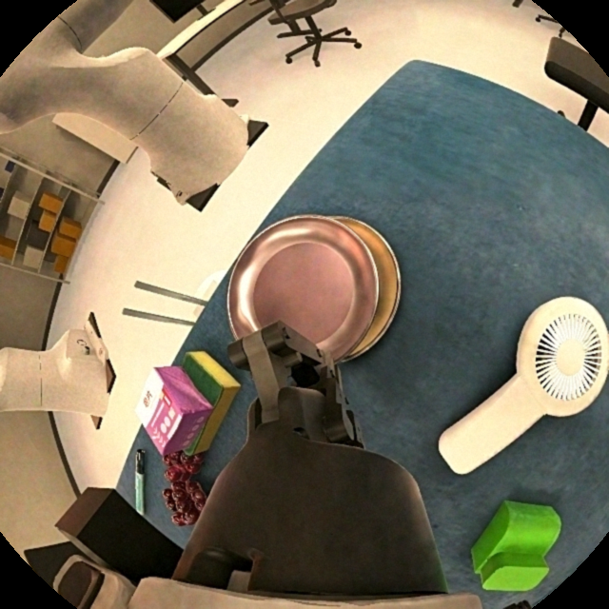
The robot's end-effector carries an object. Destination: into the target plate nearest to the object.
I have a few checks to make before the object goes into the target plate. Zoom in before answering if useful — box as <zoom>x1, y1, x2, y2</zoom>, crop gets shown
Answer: <zoom>180, 170, 470, 460</zoom>
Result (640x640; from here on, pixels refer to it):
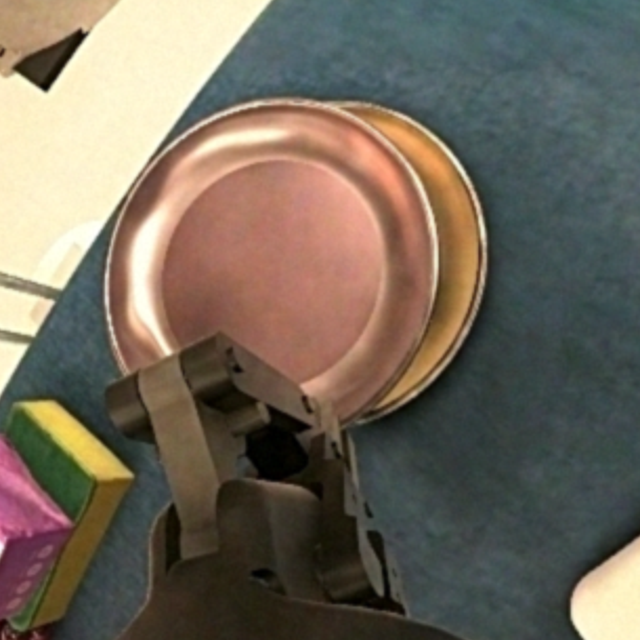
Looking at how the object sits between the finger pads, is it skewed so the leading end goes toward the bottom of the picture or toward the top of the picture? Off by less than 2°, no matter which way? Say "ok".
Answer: Down
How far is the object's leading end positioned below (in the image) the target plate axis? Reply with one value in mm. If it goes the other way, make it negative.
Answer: +7.4
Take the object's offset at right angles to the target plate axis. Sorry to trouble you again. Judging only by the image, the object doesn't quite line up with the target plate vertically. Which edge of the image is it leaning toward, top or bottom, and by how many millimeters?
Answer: Bottom, 7.4 mm
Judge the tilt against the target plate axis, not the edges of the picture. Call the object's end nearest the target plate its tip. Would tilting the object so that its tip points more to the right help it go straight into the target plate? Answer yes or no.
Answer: yes
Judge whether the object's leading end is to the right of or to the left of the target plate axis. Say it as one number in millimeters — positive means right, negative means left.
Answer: -16.4
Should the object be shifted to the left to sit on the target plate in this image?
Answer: No
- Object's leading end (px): [264, 271]
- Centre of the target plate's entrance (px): [310, 254]
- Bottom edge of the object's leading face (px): [265, 413]
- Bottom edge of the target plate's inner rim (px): [312, 423]
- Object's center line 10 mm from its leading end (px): [255, 266]
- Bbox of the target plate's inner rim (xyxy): [171, 106, 476, 423]
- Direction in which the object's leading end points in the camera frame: [0.35, 0.16, 0.92]
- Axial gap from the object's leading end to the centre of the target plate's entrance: 8.4 mm
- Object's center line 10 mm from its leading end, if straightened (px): [253, 265]
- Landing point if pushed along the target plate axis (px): [273, 276]
